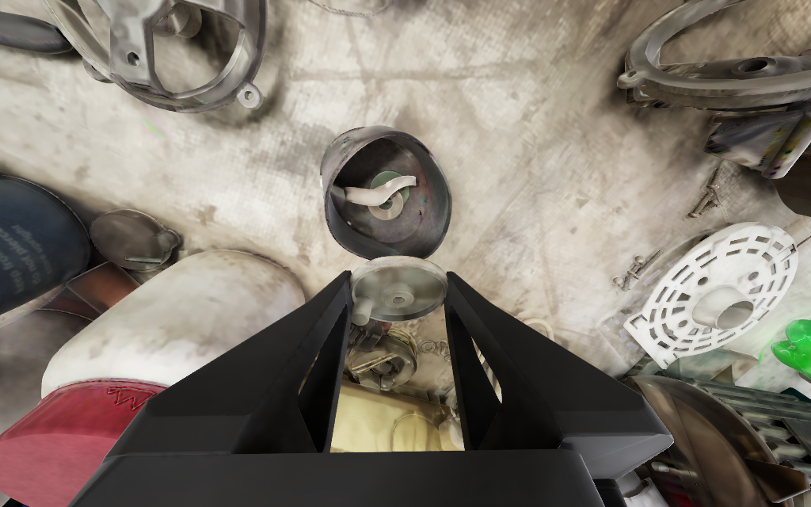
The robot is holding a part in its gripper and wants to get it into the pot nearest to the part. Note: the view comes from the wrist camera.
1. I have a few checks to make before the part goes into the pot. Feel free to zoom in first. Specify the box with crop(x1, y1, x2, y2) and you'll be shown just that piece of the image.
crop(240, 60, 580, 400)
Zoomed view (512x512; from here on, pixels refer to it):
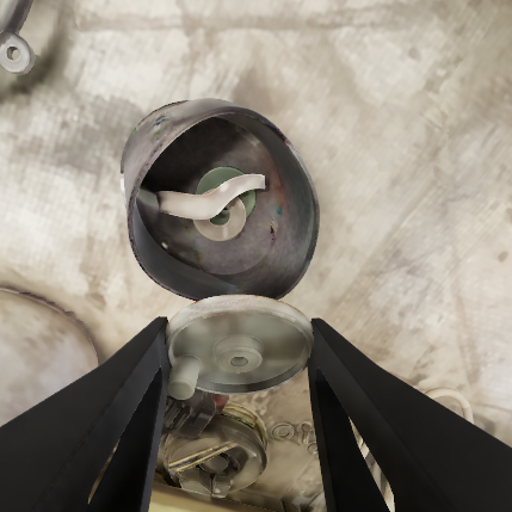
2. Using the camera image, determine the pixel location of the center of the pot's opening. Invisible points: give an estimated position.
(229, 222)
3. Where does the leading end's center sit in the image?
(239, 340)
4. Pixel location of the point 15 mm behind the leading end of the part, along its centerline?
(240, 385)
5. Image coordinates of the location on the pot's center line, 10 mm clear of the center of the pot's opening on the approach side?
(230, 231)
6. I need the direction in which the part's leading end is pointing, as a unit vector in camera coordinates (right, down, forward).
[-0.04, -0.72, 0.69]
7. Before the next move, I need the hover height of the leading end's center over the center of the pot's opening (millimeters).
40.1 mm
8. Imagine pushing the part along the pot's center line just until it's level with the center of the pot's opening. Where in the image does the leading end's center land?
(234, 281)
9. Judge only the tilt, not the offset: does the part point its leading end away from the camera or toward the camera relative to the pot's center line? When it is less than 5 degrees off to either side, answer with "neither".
toward
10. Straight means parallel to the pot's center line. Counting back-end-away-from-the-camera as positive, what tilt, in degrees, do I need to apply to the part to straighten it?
-18 degrees
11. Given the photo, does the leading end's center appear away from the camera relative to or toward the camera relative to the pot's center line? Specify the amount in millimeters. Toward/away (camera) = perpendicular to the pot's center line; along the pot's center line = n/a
away, 23.8 mm
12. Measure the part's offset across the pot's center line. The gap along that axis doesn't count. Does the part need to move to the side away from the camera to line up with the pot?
No
